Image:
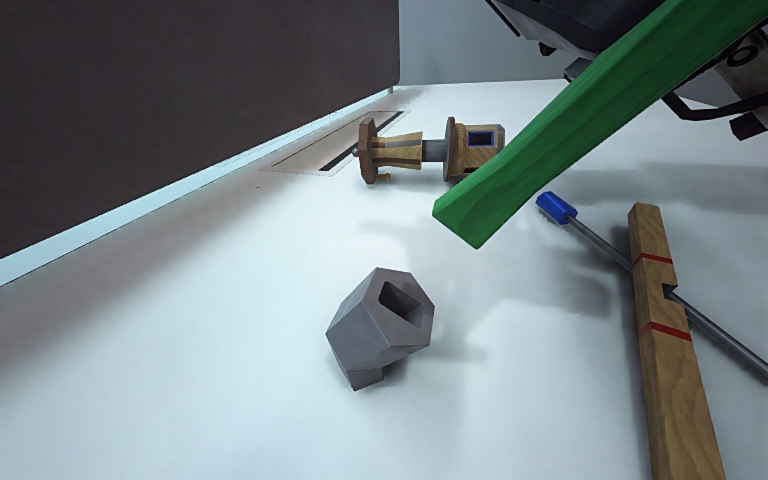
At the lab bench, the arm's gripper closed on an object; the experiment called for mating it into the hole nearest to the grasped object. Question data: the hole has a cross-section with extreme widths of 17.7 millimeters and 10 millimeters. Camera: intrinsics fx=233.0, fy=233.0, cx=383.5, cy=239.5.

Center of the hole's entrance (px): (402,303)
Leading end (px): (454,226)
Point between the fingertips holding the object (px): (646,56)
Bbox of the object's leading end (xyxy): [428, 201, 476, 252]
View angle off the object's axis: 66°
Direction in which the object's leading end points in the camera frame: [-0.53, 0.58, 0.62]
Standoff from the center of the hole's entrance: 33 mm
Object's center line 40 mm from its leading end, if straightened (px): (636,68)
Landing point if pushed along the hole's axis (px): (387,284)

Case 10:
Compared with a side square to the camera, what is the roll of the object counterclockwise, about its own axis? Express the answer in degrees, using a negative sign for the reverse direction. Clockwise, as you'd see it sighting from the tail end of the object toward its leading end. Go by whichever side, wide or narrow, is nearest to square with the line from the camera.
+21

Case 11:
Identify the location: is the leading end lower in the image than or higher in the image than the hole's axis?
Higher

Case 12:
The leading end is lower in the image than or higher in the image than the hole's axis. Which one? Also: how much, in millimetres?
Higher, 8 mm
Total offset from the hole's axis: 8 mm
